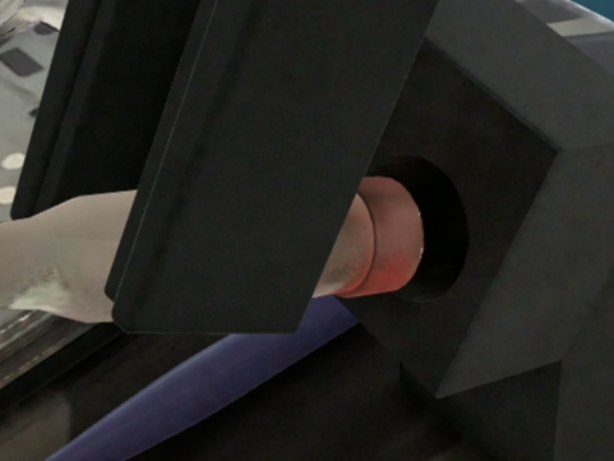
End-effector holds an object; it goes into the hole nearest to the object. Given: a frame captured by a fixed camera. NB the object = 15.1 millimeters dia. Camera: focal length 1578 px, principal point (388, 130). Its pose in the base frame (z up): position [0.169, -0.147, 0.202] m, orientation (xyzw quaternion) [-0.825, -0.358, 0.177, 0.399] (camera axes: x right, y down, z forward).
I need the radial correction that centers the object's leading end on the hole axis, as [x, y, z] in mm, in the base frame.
[-0.3, 0.0, 0.0]
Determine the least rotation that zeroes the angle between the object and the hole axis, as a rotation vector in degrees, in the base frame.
[0, 3, 7]
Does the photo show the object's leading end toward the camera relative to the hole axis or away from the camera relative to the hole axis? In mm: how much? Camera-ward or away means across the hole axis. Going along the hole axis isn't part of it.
0 mm
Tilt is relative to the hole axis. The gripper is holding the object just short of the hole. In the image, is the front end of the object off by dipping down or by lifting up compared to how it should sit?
down
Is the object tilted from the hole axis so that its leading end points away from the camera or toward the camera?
toward
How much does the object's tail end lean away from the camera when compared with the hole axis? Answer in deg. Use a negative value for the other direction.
6
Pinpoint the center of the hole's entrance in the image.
(410, 228)
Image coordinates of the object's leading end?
(392, 233)
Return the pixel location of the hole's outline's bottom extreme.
(424, 302)
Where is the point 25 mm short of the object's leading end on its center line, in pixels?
(235, 246)
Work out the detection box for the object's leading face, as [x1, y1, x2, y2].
[356, 176, 431, 290]
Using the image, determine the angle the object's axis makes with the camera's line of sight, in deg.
49
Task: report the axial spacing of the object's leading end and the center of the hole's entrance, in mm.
4
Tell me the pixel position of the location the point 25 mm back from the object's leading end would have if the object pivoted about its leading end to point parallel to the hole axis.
(250, 260)
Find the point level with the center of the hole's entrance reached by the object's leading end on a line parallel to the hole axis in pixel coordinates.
(412, 229)
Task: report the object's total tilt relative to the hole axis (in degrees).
7
